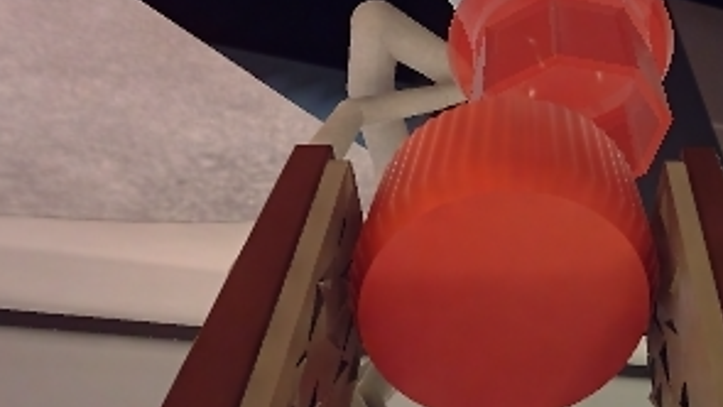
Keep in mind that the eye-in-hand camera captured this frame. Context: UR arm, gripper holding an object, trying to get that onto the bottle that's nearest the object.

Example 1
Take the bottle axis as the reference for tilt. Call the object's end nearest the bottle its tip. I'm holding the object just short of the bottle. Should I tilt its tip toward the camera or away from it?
Toward the camera.

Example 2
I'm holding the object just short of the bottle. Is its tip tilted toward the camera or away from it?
Away from the camera.

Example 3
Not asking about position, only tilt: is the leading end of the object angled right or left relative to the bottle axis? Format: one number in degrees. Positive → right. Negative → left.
-1

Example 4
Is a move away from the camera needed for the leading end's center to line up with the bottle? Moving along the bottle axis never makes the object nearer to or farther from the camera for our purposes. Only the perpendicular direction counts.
No

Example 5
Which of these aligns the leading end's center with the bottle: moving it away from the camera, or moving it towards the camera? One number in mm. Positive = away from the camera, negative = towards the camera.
-5.7
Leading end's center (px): (509, 213)
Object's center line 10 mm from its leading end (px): (508, 271)
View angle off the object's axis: 35°
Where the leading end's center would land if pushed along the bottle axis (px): (509, 170)
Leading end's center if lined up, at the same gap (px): (574, 176)
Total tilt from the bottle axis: 17°
